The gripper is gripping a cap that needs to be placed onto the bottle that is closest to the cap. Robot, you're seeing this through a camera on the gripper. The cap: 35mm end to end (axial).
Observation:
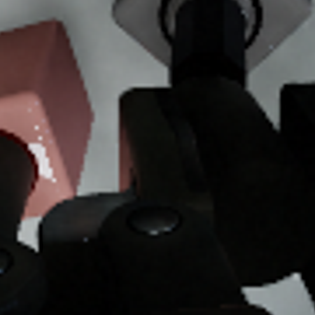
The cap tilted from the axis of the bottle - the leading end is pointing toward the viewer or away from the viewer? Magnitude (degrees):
Away, 6 degrees
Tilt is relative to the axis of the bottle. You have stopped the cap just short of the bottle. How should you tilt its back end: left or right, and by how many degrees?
Left, 10°
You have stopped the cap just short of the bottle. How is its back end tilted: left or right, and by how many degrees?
Right, 10°
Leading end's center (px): (205, 130)
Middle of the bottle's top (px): (207, 87)
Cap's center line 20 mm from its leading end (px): (231, 180)
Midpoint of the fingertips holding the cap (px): (222, 150)
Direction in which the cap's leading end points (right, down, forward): [0.04, -0.30, 0.95]
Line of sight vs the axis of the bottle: 24 degrees
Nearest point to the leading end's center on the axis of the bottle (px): (206, 130)
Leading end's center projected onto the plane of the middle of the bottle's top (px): (206, 87)
